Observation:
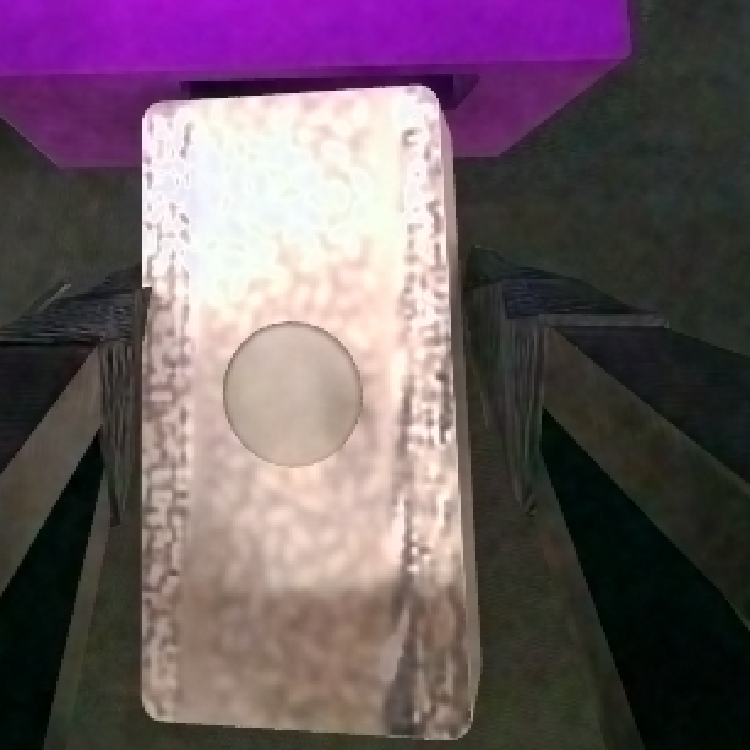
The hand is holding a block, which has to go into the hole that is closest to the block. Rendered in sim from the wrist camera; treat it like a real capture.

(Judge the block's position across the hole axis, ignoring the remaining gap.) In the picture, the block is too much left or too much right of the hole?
Too much left

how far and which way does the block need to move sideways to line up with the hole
3 mm right

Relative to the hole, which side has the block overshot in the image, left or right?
Left
